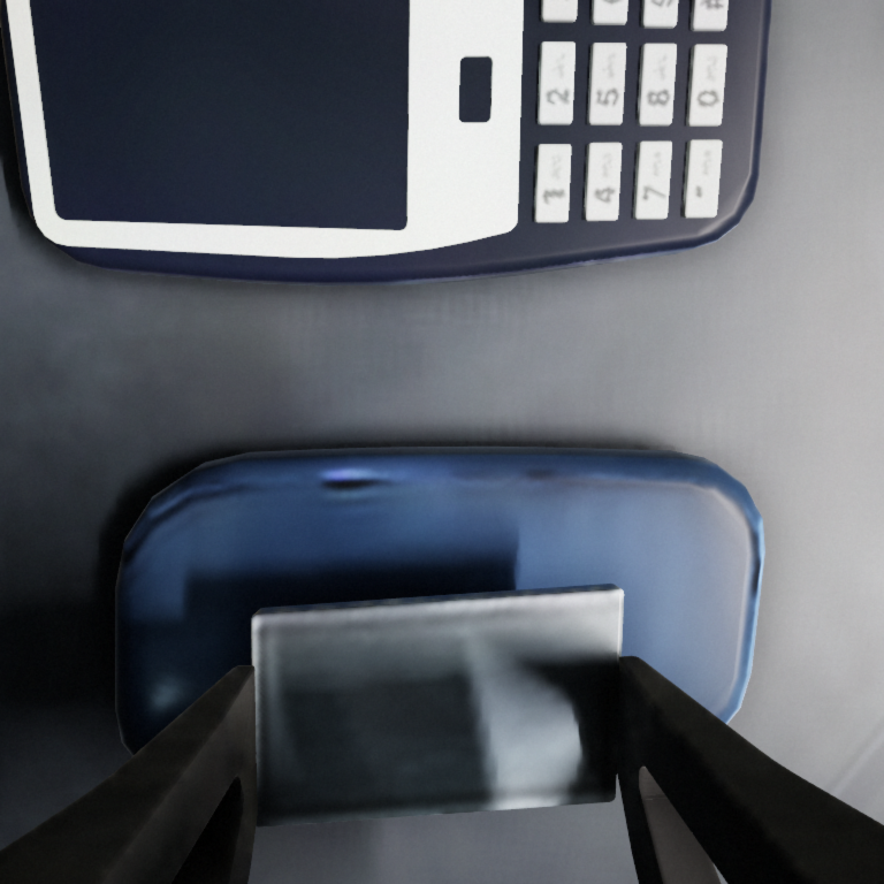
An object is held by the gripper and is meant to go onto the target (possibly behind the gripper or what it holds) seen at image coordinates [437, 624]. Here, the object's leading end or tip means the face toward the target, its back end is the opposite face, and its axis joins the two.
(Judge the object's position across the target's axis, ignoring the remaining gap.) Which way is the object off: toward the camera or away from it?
Away from the camera, 3 mm.

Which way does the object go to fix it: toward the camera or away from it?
Toward the camera, 3 mm.

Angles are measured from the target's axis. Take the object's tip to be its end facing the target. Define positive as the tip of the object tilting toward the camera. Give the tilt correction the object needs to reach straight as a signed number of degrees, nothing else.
10

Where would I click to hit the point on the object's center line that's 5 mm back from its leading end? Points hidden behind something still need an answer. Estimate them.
(440, 707)

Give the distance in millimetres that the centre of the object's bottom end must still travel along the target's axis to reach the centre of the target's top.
20 mm

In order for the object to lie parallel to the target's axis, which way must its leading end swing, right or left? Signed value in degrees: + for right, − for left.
+1

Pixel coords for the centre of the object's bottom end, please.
(439, 695)

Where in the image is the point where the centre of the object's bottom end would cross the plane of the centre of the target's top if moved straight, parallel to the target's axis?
(439, 640)

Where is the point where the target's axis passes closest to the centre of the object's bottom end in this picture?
(438, 677)
